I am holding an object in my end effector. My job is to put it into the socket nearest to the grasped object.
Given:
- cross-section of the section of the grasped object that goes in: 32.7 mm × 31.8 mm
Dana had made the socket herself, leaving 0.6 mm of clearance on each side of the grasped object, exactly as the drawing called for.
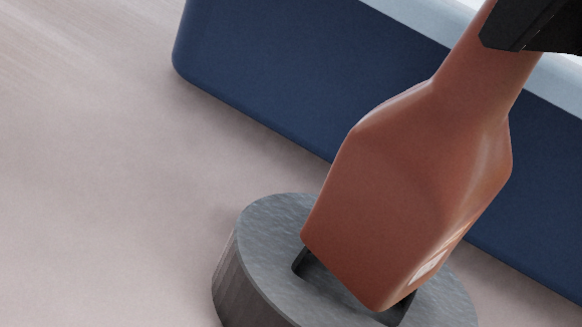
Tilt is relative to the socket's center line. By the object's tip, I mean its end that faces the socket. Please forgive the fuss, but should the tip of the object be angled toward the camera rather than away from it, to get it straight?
Yes

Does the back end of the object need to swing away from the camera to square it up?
Yes

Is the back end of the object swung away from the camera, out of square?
No

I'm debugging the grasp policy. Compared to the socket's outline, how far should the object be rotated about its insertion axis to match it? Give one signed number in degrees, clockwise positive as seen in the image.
-18°

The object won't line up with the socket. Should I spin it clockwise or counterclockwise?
Spin it 18° counterclockwise.

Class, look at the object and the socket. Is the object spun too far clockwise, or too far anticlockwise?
clockwise
